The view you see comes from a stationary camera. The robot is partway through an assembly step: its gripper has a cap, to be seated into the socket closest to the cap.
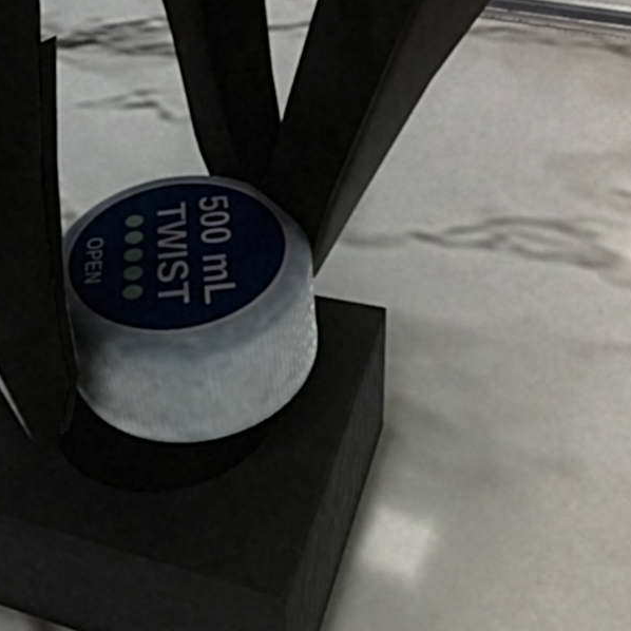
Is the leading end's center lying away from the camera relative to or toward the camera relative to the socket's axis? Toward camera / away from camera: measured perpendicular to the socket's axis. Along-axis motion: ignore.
toward

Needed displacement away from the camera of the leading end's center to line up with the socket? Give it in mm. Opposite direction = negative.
3
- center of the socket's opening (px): [164, 392]
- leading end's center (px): [192, 343]
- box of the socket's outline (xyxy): [48, 308, 282, 491]
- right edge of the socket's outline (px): [278, 367]
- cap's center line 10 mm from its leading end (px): [182, 285]
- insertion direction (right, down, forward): [0.13, 0.70, 0.70]
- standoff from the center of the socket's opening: 11 mm
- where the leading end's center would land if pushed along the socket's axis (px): [203, 400]
